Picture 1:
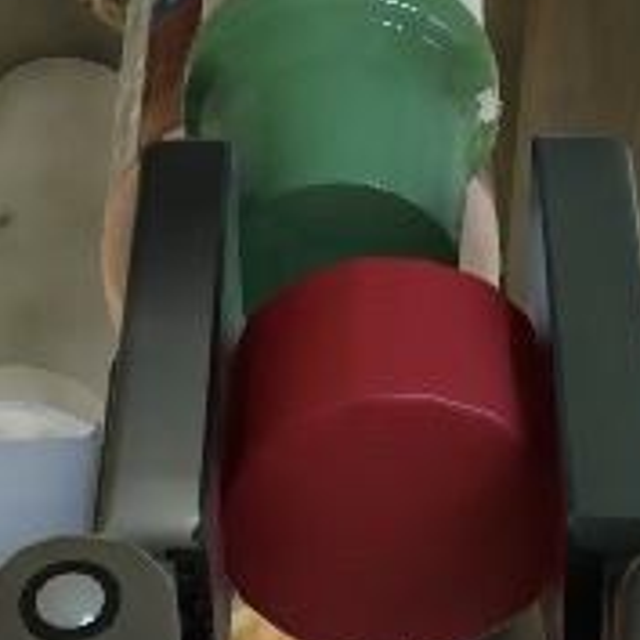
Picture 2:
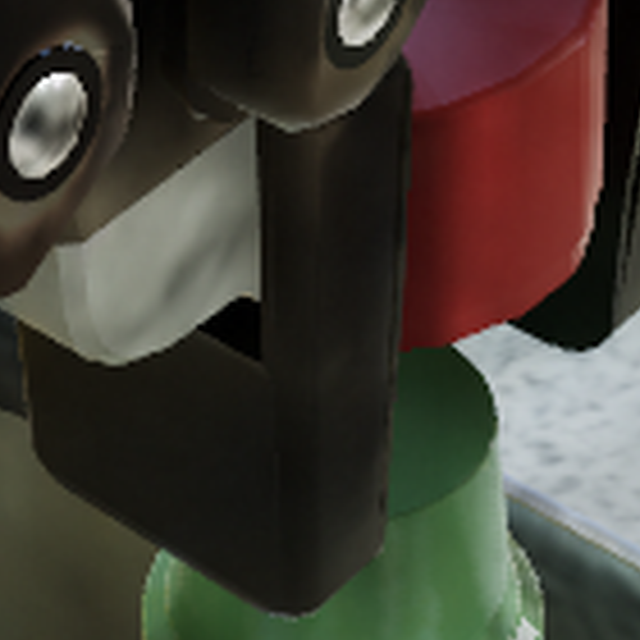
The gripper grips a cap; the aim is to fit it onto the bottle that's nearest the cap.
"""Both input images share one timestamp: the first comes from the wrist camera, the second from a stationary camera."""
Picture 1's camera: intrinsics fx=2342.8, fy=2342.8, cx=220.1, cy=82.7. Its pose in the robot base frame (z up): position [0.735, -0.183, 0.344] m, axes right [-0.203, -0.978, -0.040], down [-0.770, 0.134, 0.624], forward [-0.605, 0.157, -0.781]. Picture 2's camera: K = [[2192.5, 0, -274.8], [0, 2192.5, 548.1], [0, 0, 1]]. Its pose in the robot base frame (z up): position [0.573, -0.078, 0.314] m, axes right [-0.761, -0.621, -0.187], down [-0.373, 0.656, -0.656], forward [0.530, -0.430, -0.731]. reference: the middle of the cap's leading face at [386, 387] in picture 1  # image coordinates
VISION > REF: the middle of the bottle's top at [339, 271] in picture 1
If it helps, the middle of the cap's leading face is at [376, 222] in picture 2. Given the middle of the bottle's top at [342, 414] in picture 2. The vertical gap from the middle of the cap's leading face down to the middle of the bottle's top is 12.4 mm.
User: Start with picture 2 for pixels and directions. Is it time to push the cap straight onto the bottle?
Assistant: Not yet. Swing the cap's rear end 4 deg right and 3 deg closer to the camera, pivoting on its leading end. Shift the cap 1.6 mm left and 3.0 mm closer to the camera. Then push it straight on.
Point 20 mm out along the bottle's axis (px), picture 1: [339, 474]
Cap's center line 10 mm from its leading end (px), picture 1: [390, 486]
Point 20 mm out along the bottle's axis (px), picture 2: [349, 150]
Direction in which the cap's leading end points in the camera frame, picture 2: [0.24, 0.70, 0.67]
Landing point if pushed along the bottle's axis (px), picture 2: [370, 379]
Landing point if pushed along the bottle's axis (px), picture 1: [384, 266]
